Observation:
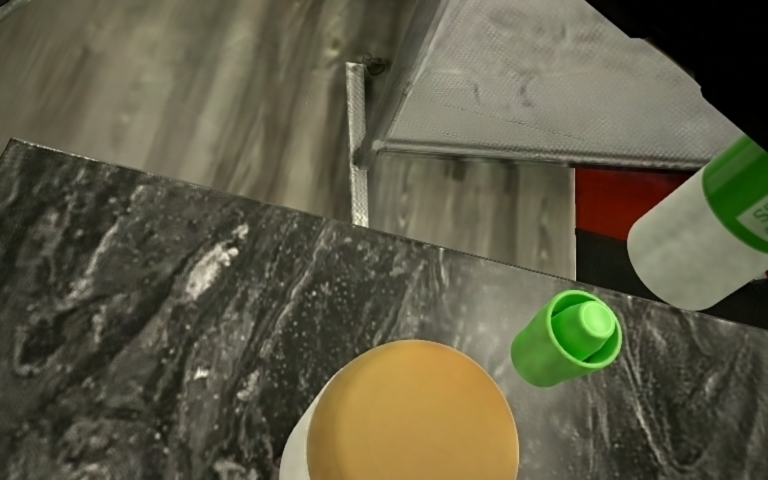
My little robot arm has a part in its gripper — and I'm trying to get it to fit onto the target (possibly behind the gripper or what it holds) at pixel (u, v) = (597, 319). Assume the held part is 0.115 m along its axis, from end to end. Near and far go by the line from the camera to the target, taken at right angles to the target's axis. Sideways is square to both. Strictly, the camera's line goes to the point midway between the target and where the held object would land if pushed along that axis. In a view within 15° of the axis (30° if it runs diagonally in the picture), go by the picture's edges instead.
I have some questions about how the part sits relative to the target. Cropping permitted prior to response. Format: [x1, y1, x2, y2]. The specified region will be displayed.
[418, 130, 768, 480]
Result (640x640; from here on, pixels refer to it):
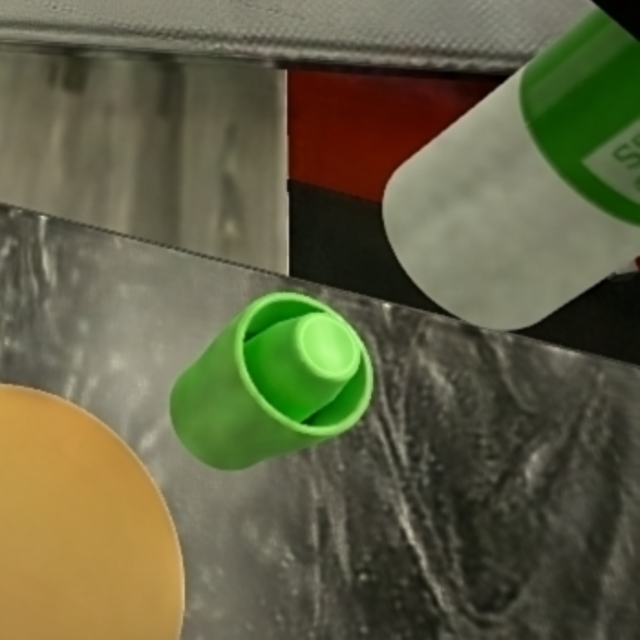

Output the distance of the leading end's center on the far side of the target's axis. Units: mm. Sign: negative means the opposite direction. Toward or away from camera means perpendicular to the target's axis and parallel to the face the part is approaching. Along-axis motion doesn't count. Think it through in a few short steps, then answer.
Leading end at x=466, y=242, target at x=328, y=345
Gap along the axis ≈ 32.6 mm
Pushed straight on, it lands at x=288, y=359
Its miss has a component of 40.6 px toward the camera
Scale that way ≈ 6.83 px/mm
Offset = 40.6 / 6.83 = 5.9 mm
Answer: -5.9

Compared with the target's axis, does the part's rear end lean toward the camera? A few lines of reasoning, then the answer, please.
If it were straight, the part would be seen about 46° from end-on
It's seen about 50° from end-on
Its rear end leans 50 - 46 = 4° away from the camera, so its leading end points toward the camera
Answer: no

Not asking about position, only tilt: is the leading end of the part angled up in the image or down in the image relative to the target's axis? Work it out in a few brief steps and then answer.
Leading end at x=466, y=242
10 mm back along its center line: x=542, y=187
If it were straight, that would be at x=540, y=193
The difference has a component of 4.5 px up in the image
At about 12.15 px/mm, that's 4.5 / 12.15 = 0.4 mm
Its rear end leans asin(0.4 / 10) = 2° that way, so its leading end points down in the image
Answer: down

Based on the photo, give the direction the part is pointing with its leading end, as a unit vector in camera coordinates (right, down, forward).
[-0.28, 0.50, 0.82]
